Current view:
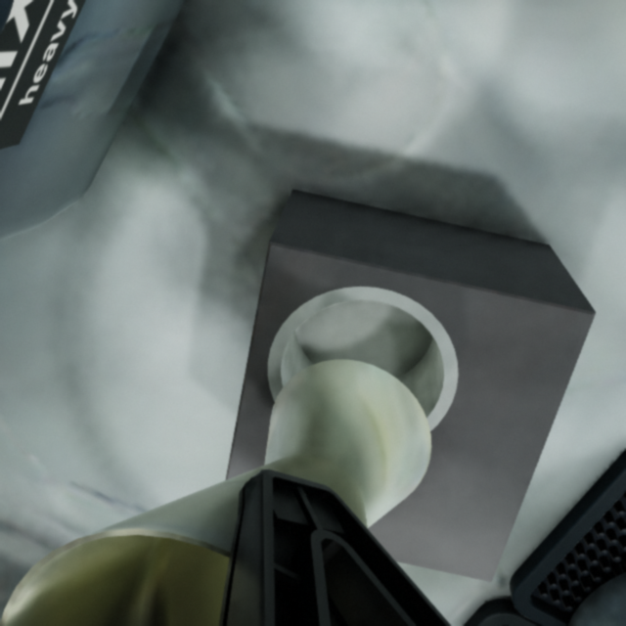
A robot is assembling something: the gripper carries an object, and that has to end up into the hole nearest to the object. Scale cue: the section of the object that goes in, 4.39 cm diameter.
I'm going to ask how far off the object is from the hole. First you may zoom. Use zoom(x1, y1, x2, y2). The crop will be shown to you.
zoom(210, 240, 520, 550)
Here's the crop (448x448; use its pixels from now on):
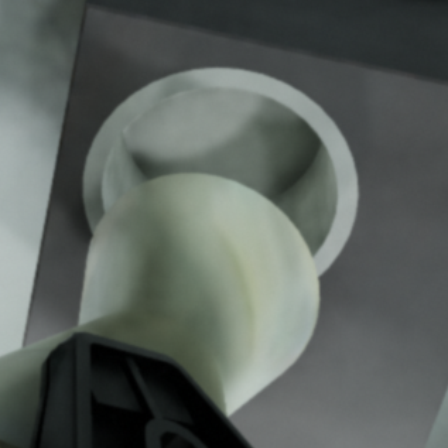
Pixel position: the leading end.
[199, 286]
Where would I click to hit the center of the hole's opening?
[218, 196]
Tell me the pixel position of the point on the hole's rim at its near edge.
[225, 86]
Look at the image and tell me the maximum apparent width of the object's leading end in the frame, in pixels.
241 px
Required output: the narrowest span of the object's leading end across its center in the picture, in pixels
211 px
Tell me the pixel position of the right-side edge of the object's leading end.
[319, 305]
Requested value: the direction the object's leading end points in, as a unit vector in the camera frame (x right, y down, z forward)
[0.28, -0.26, 0.93]
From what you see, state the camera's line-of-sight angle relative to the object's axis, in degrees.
28.1°
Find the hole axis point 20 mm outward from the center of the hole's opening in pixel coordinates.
[216, 246]
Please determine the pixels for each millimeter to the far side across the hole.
4.4
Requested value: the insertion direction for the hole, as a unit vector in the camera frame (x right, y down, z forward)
[0.08, -0.39, 0.92]
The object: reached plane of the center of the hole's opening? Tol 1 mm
No
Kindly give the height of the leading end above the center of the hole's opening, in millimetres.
25.4 mm
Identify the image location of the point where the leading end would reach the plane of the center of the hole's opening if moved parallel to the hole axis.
[204, 219]
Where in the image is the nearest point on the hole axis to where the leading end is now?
[215, 261]
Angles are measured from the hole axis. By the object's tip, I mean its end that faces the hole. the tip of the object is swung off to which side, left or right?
right
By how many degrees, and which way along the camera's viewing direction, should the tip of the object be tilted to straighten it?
7.0° toward the camera
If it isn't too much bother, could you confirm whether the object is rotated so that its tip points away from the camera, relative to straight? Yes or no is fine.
Yes
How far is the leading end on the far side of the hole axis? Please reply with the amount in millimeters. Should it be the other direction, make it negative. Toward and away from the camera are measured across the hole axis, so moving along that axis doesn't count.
5.6
